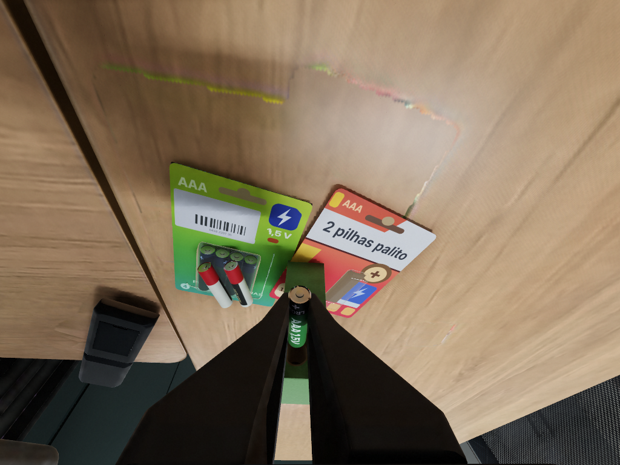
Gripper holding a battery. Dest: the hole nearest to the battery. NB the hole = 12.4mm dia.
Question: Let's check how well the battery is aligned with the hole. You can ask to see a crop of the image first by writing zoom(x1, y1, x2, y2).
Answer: zoom(250, 290, 350, 390)
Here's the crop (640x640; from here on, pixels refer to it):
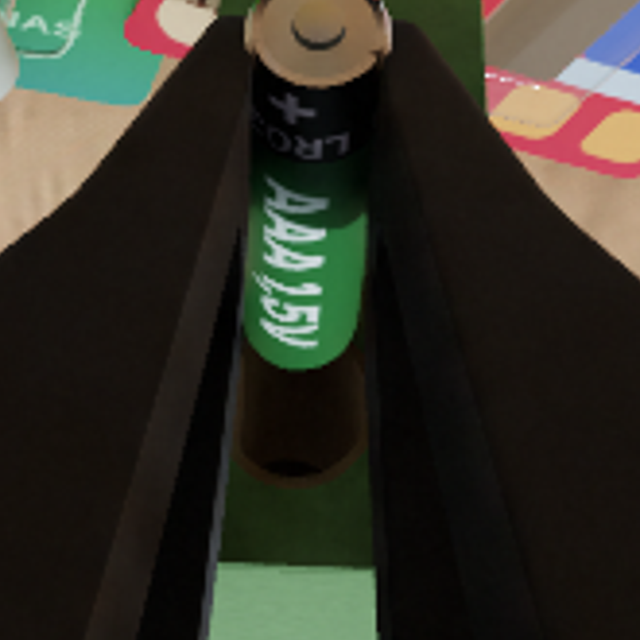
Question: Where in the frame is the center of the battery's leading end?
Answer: (300, 313)
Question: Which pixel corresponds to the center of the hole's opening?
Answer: (296, 400)
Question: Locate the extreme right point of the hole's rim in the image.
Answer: (368, 405)
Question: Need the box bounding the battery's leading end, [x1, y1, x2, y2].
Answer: [241, 257, 357, 372]
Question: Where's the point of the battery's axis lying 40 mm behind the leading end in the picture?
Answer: (316, 54)
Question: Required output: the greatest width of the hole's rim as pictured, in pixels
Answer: 148 px
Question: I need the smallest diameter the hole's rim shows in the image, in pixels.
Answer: 143 px
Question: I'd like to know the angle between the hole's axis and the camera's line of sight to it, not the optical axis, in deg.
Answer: 24°
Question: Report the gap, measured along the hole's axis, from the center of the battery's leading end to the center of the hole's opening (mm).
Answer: 2.5 mm
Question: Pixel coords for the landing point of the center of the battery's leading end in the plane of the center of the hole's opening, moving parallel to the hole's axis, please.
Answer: (298, 327)
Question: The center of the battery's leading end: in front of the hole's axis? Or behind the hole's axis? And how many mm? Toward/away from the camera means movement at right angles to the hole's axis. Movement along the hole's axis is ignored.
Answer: behind, 6.4 mm
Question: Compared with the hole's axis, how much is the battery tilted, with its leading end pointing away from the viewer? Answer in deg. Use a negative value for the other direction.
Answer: 2
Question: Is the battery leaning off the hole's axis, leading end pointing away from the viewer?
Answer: yes
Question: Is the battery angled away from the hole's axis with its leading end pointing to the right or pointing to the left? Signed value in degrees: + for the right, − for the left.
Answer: 0
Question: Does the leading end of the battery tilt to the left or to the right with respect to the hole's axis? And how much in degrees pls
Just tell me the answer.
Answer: 0°
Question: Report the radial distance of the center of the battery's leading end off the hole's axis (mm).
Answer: 6.4 mm
